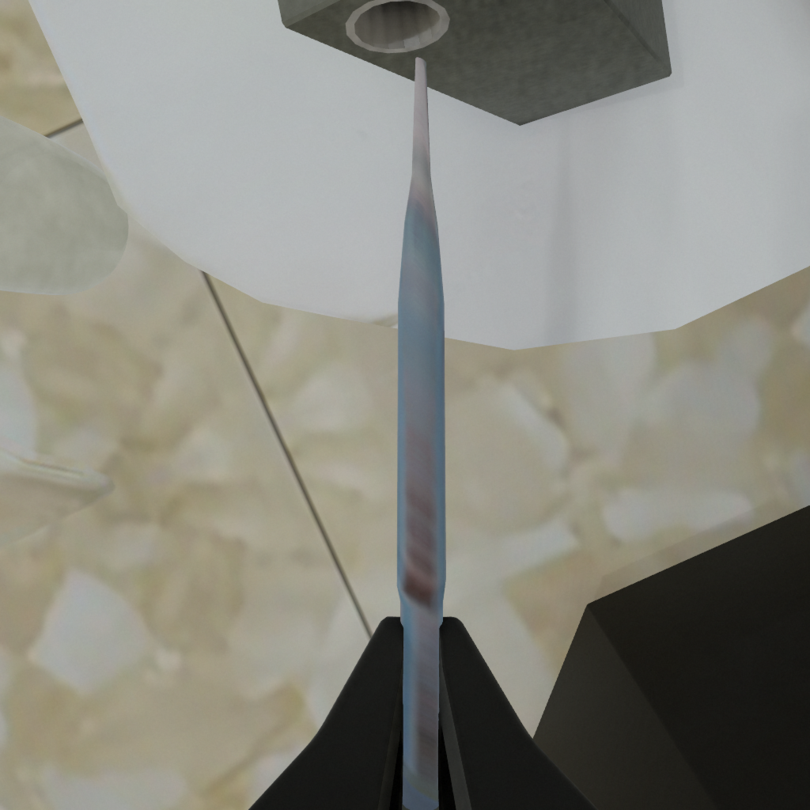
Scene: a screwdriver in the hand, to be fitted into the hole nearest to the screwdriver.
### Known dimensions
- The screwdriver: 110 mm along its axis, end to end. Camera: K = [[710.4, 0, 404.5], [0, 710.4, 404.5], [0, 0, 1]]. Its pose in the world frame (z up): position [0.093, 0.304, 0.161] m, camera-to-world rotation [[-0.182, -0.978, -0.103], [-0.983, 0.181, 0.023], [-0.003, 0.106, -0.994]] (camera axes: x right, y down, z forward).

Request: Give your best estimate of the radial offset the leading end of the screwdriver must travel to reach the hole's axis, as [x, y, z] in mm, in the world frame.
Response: [0.0, 2.2, 1.5]
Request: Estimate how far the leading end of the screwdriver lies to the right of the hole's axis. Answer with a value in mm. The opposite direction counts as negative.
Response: +2.1
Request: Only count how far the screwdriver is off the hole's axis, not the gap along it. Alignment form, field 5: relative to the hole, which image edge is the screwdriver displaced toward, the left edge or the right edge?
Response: Right edge
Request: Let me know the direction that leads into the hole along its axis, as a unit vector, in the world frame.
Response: [1.00, 0.00, 0.00]
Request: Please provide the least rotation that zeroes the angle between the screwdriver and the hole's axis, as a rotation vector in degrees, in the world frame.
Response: [0, 0, 10]
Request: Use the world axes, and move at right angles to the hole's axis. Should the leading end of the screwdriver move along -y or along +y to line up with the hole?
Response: +y
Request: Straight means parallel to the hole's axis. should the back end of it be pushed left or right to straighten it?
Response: right
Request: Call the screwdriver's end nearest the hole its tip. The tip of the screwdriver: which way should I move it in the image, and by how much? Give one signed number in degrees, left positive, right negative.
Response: 10°
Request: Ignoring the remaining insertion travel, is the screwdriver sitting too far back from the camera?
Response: Yes.
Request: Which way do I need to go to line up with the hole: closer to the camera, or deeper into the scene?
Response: Closer to the camera.
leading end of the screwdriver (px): [420, 60]
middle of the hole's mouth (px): [398, 26]
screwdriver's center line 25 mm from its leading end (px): [420, 251]
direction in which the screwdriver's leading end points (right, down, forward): [0.00, -0.99, -0.11]
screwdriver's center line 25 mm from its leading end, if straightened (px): [453, 248]
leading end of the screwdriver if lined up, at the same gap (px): [404, 59]
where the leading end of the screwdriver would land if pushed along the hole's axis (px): [415, 28]
